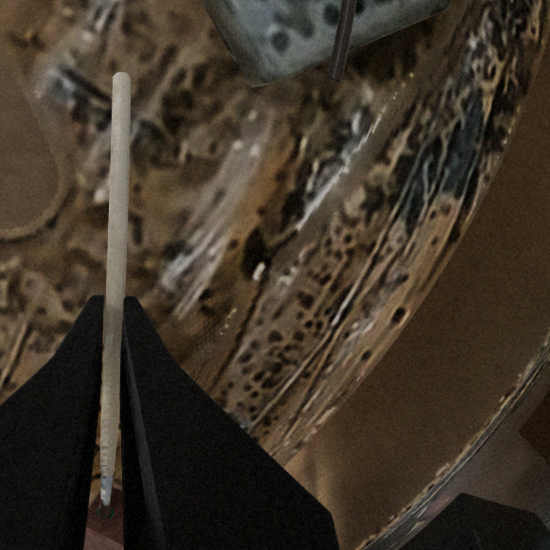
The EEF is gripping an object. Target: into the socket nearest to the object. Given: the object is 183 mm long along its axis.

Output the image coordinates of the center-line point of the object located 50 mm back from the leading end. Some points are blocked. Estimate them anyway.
[107, 465]
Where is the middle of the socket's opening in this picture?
[105, 511]
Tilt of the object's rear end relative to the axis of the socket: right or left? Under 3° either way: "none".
none
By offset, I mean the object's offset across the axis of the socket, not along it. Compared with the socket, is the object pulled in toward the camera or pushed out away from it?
Pulled in
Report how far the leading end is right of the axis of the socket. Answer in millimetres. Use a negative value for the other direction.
0
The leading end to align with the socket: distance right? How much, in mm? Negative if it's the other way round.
0
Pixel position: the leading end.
[104, 515]
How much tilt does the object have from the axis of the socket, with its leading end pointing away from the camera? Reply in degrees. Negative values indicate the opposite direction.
1.8
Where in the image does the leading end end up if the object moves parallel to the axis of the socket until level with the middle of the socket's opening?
[104, 517]
